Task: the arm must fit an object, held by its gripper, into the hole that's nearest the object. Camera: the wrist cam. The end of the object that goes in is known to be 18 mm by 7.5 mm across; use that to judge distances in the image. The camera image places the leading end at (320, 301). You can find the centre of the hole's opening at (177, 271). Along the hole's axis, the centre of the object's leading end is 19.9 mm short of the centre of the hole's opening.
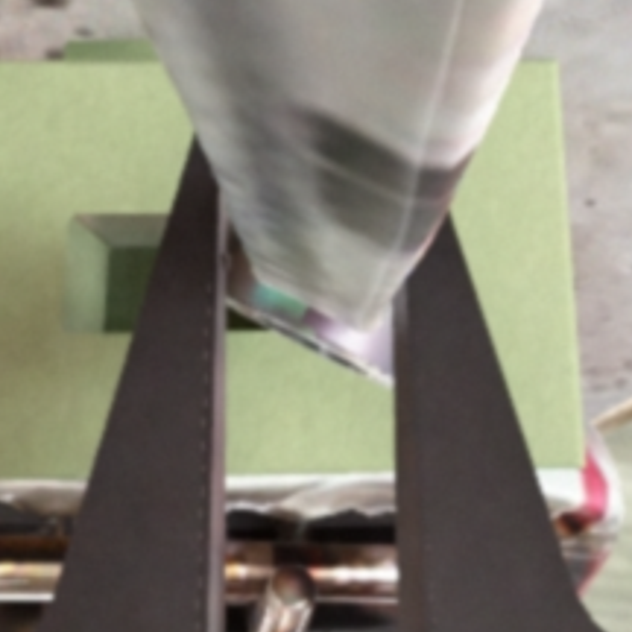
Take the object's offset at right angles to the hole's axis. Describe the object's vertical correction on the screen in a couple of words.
Move it up
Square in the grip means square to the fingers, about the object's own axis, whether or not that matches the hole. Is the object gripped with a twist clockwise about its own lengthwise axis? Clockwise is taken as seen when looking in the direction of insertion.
yes
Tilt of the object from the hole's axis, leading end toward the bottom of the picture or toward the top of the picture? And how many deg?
down, 1.0°
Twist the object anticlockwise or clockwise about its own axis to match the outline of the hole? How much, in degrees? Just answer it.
anticlockwise, 26.7°
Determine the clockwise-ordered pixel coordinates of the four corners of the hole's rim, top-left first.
(69, 214), (289, 212), (287, 330), (59, 333)
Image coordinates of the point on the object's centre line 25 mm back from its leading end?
(315, 265)
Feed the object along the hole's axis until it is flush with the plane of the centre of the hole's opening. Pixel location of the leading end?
(317, 316)
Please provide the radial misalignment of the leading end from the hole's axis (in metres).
0.0143 m
